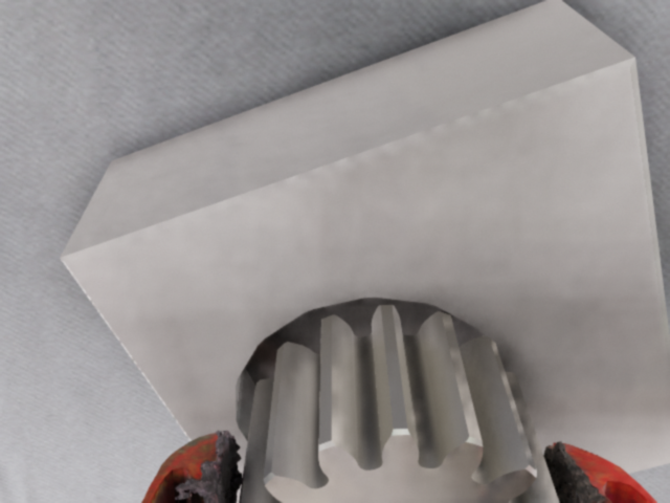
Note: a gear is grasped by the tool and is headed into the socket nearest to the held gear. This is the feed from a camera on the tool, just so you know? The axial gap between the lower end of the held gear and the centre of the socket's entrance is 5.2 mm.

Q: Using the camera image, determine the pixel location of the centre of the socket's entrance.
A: [371, 406]
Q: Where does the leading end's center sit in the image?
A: [385, 411]
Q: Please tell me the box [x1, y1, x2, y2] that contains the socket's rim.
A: [235, 299, 505, 494]
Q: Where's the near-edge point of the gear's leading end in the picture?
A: [373, 303]
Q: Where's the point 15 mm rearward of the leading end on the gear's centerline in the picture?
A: [392, 487]
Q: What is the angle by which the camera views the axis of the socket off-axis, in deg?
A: 46 degrees
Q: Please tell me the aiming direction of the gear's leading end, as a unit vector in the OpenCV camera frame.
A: [0.00, -0.51, 0.86]
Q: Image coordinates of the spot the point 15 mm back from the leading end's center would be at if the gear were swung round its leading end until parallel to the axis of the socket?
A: [396, 489]
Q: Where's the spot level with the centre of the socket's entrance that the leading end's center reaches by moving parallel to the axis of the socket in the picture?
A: [382, 388]
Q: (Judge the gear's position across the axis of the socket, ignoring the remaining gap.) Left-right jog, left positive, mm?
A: 2 mm
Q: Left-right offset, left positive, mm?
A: -2 mm
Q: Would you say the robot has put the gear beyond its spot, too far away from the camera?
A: No
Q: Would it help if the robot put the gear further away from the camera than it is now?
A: Yes
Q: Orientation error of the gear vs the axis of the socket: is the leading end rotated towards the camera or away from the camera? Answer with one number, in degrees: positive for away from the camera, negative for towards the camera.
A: 2
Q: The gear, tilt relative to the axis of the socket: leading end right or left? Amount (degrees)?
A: right, 2 degrees
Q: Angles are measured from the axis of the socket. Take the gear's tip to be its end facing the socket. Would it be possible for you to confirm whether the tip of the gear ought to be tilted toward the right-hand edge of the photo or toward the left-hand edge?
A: It ought to be tilted toward the left-hand edge.
